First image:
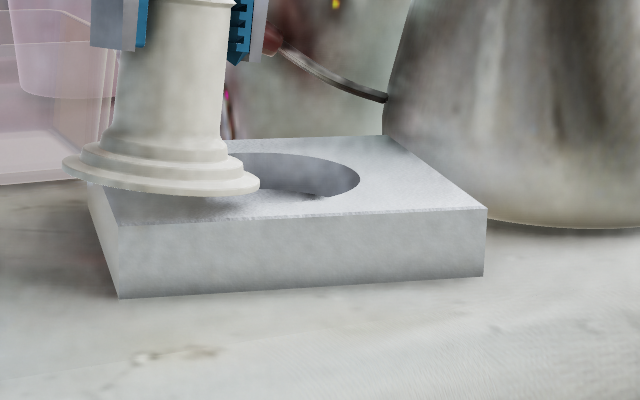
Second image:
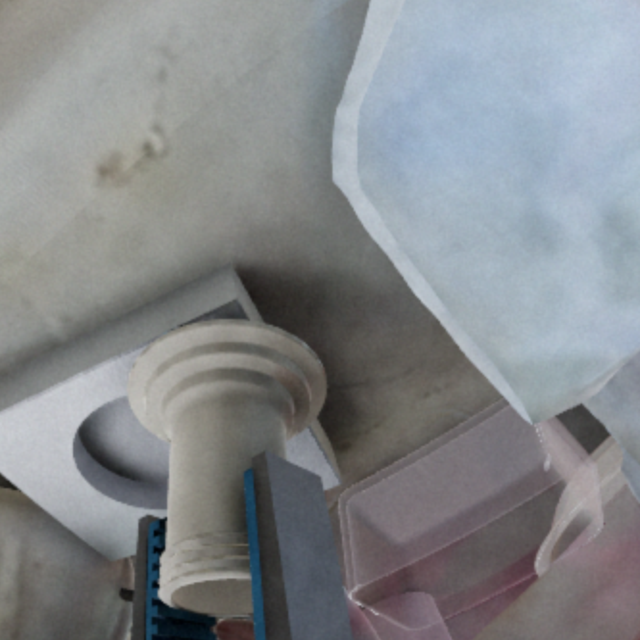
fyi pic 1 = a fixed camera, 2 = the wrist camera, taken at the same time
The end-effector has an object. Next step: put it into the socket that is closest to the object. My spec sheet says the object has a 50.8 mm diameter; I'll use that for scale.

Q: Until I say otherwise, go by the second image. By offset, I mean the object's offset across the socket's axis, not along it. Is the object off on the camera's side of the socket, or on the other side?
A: the camera's side
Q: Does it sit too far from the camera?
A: No.
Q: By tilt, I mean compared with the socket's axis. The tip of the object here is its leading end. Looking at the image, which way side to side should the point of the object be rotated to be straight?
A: Left
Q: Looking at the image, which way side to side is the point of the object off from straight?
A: Right
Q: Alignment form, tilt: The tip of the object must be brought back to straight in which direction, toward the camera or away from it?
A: The tip must be brought back 7° away from the camera.
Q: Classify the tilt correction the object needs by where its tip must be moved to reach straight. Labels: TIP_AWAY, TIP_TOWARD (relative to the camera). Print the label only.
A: TIP_AWAY
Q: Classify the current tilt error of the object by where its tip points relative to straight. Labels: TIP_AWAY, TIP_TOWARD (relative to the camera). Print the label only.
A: TIP_TOWARD
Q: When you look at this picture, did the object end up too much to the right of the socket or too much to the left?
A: right
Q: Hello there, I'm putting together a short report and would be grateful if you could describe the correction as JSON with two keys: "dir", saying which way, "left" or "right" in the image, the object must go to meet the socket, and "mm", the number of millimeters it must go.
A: {"dir": "left", "mm": 18.9}
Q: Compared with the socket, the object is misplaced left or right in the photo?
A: Right
